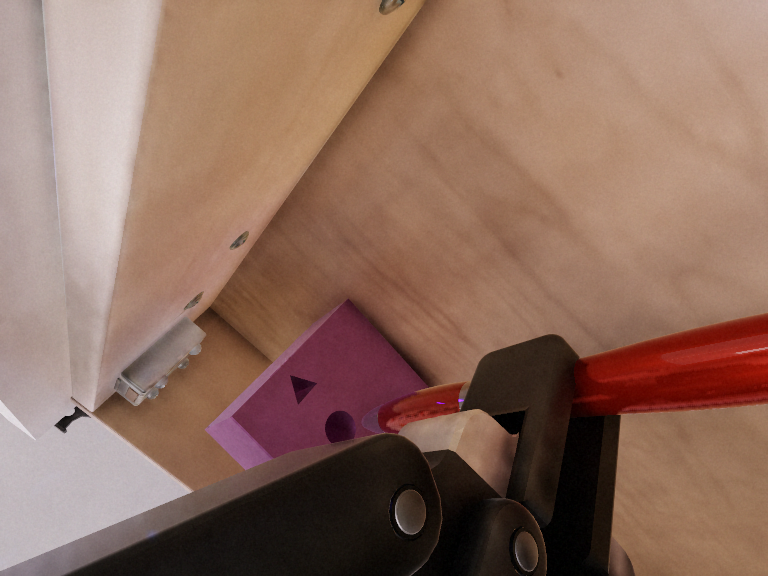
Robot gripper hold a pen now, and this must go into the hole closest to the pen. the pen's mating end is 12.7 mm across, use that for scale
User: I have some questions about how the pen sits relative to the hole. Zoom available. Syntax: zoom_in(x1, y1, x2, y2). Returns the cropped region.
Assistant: zoom_in(280, 310, 470, 500)
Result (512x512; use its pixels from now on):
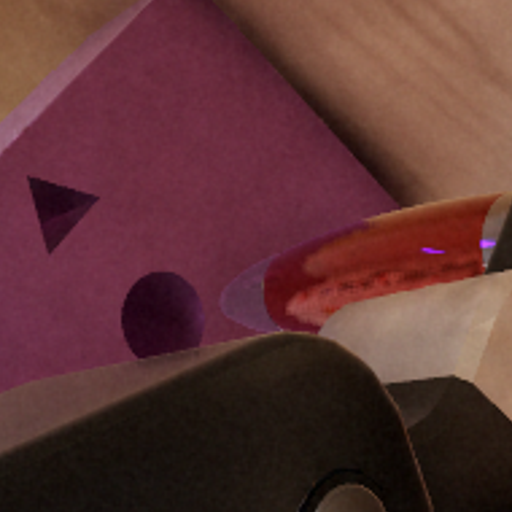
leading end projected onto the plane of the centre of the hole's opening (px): [151, 321]
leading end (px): [230, 302]
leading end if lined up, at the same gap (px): [243, 300]
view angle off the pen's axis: 32 deg

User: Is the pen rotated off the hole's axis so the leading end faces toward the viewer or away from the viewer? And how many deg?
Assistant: toward, 1 deg
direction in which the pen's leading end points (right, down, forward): [-0.56, 0.33, 0.76]

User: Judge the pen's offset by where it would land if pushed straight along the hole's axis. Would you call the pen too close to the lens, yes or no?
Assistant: Yes

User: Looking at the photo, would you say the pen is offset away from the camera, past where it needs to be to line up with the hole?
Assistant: No
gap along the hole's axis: 22 mm
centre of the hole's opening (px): [163, 319]

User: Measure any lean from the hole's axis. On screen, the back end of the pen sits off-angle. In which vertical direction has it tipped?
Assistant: Down

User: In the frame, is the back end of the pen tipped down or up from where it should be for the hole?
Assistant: down
